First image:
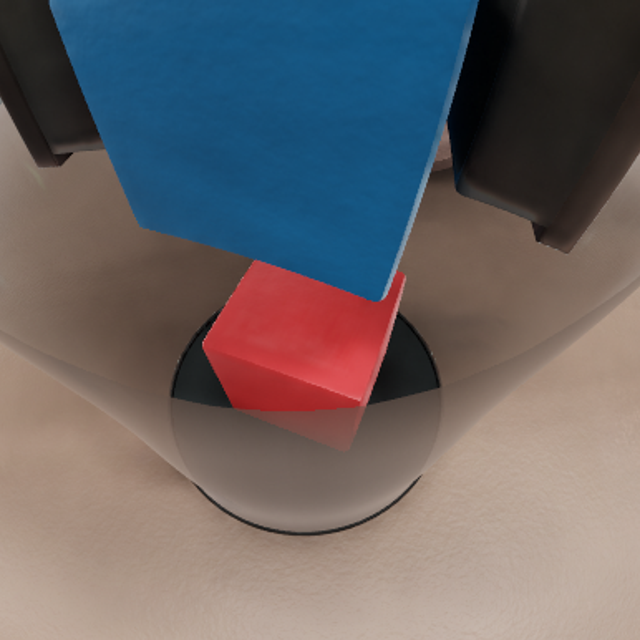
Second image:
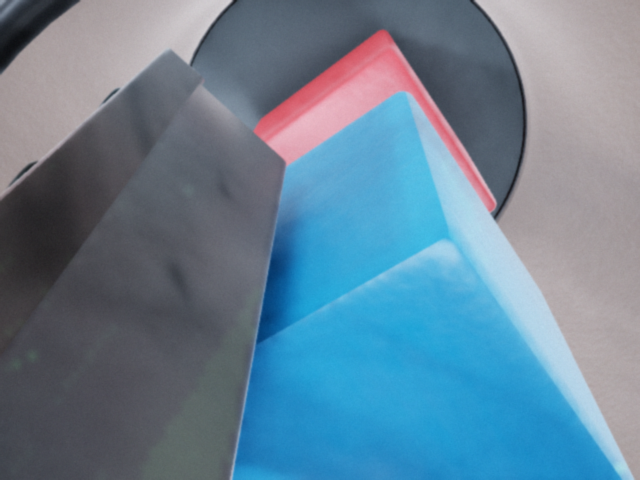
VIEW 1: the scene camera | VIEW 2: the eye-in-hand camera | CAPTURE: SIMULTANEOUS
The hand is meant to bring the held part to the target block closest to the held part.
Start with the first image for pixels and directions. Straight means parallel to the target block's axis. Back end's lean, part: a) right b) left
a
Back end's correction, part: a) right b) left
b
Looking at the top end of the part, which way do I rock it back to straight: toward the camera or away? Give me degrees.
Away from the camera, 4.2°
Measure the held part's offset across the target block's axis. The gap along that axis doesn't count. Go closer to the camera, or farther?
Farther.
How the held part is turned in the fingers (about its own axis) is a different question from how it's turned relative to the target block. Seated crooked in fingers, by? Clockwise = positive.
+9.9°
